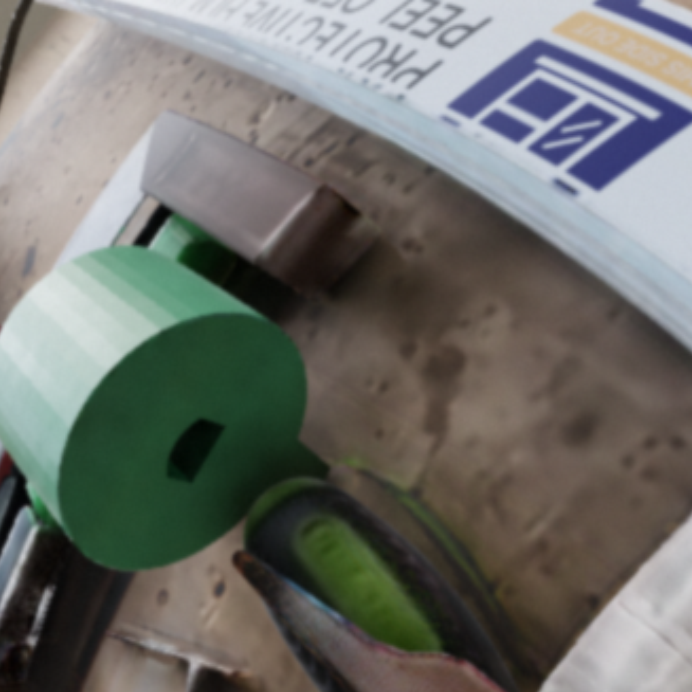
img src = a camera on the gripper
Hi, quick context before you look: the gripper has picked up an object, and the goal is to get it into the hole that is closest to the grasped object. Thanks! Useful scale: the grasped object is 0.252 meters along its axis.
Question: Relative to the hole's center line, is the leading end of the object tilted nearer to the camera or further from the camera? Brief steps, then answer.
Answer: If it were straight, the object would be seen about 52° from end-on
It's seen about 59° from end-on
Its back end leans 59 - 52 = 7° further from the camera, so its leading end points nearer to the camera
=> nearer
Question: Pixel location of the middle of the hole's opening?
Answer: [191, 450]
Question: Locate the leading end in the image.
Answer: [236, 555]
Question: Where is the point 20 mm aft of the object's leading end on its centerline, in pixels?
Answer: [308, 619]
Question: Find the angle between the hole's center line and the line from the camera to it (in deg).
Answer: 44
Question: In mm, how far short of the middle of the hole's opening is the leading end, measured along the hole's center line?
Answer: 28.9 mm
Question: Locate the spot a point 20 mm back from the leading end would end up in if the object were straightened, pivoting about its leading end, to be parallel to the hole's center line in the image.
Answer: [300, 619]
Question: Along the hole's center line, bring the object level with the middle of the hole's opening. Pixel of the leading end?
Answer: [163, 480]
